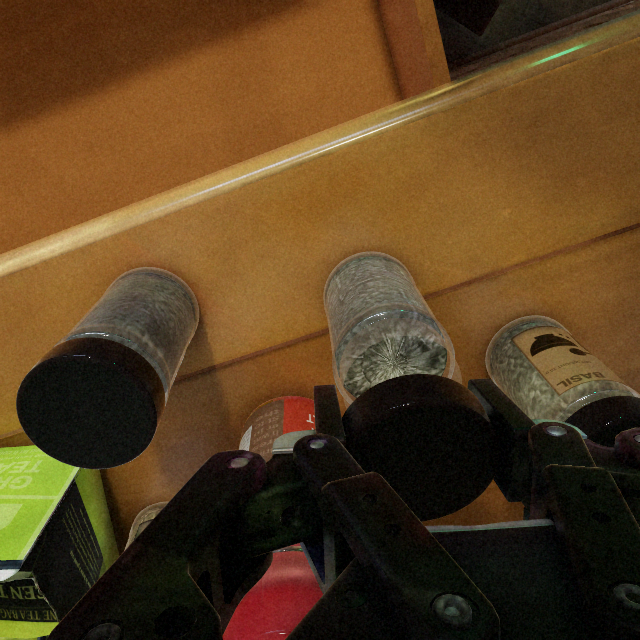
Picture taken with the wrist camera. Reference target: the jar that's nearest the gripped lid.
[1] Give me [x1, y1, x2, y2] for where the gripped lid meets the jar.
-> [260, 280, 530, 550]
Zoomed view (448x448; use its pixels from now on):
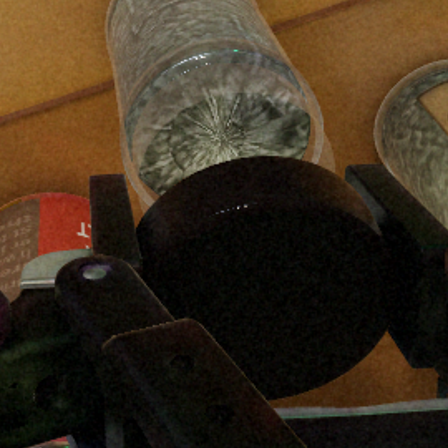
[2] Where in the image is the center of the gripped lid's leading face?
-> (251, 259)
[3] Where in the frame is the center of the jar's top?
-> (223, 146)
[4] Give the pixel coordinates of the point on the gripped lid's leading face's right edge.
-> (373, 222)
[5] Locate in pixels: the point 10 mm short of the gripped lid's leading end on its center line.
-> (263, 298)
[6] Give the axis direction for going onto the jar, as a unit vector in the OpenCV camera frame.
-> [-0.05, -0.41, 0.91]
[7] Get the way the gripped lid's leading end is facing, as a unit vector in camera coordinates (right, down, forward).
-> [-0.05, -0.47, 0.88]
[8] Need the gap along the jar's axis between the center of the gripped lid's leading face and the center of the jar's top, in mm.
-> 35.6
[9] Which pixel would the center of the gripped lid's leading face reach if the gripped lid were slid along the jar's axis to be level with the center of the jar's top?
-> (217, 158)
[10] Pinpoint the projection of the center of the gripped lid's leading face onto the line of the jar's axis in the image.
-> (259, 244)
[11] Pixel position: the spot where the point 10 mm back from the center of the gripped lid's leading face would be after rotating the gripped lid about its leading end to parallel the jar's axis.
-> (263, 295)
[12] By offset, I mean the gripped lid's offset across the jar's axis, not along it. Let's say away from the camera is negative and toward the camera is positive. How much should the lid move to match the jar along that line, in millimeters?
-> +2.5 mm
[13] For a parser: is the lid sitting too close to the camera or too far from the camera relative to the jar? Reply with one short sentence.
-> It is too far from the camera.
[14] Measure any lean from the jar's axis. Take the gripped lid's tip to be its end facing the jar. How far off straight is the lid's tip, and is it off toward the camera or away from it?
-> 4°, toward the camera
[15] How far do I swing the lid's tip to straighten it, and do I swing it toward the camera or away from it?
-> 4°, away from the camera
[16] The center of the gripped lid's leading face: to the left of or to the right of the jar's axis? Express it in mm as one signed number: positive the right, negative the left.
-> -2.2
